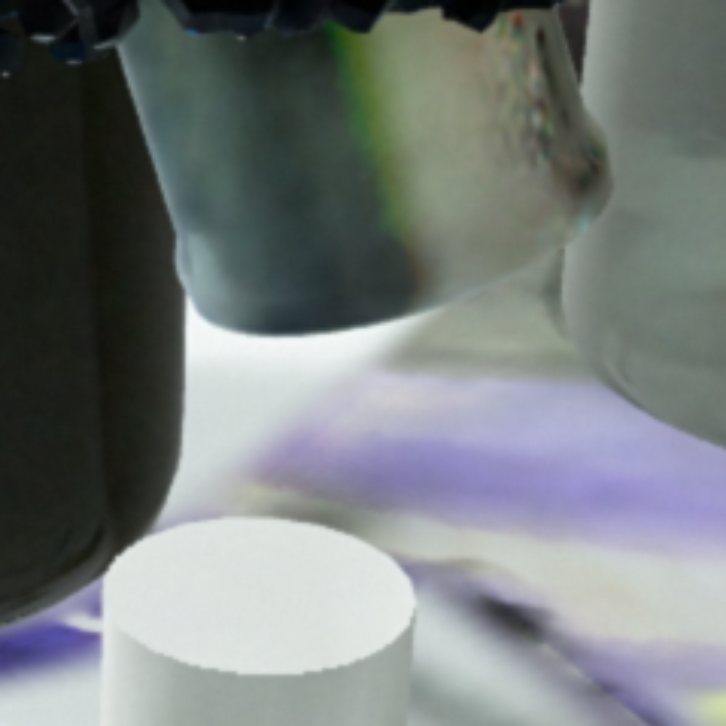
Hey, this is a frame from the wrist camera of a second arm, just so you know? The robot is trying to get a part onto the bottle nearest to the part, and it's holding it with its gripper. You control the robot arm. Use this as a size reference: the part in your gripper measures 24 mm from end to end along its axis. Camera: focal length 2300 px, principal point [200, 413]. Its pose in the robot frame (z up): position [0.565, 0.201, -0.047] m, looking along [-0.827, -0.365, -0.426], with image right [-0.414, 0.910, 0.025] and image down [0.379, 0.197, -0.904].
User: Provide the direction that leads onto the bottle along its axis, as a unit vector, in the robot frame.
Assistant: [0.00, 0.00, -1.00]
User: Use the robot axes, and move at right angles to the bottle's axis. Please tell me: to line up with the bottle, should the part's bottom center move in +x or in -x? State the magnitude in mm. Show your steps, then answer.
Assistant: Move right ≈ -4.1 mm, along [-0.35, 0.94, 0.00]
Move away from the camera ≈ -3.5 mm, along [-0.94, -0.35, 0.00]
x: -4.1 × -0.35 + -3.5 × -0.94 = 4.7 mm
Final answer: +x, 4.7 mm
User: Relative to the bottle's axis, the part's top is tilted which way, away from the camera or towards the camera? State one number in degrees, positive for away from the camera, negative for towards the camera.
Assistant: 0
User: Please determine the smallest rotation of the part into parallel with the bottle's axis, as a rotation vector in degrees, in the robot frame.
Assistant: [-18, -7, 0]
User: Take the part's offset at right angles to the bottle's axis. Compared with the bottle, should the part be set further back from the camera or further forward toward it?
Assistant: Further forward
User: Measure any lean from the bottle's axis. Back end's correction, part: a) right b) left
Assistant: a
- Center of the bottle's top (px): [259, 590]
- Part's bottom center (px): [398, 235]
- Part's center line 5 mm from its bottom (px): [357, 97]
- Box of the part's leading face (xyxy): [188, 142, 615, 339]
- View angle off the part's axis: 70°
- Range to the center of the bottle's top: 8.0 cm
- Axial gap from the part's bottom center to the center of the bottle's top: 12.0 mm
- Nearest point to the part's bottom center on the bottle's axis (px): [272, 267]
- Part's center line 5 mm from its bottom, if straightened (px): [408, 91]
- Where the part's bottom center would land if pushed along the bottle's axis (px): [378, 549]
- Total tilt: 19°
